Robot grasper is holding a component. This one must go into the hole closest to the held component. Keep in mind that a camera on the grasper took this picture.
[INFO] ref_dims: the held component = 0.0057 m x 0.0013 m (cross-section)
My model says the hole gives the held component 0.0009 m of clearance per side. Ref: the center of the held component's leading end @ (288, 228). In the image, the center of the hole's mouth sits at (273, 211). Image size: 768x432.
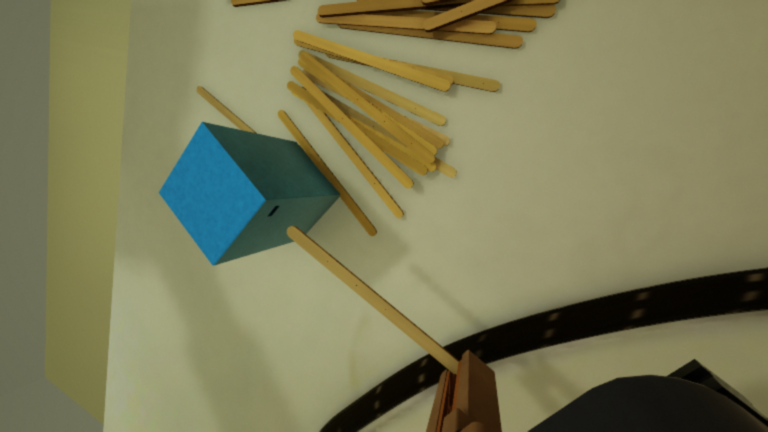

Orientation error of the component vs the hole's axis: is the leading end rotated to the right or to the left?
left
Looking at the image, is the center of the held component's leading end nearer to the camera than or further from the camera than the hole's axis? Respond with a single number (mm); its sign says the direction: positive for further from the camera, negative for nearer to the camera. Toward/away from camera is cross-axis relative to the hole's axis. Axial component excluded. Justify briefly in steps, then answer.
Leading end at (288, 228), hole at (273, 211)
Gap along the axis ≈ 12.7 mm
Pushed straight in, it lands at (271, 207)
Its miss has a component of 3.6 px nearer to the camera
Scale that way ≈ 0.87 px/mm
Offset = 3.6 / 0.87 = 4.1 mm
Answer: -4.1
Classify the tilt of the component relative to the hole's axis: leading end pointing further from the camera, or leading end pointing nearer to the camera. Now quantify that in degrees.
0 degrees
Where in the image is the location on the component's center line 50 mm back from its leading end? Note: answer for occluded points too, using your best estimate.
(373, 298)
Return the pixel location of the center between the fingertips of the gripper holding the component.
(466, 373)
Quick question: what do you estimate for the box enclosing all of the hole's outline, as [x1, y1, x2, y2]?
[266, 205, 280, 216]
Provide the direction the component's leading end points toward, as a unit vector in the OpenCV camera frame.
[-0.78, -0.62, 0.10]
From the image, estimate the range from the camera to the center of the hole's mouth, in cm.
14.8 cm
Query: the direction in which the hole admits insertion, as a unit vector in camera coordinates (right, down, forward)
[-0.66, -0.74, 0.16]
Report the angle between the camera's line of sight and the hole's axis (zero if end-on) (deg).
67 degrees
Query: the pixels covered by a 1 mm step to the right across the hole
2.2
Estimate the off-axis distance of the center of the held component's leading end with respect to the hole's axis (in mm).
4.2 mm
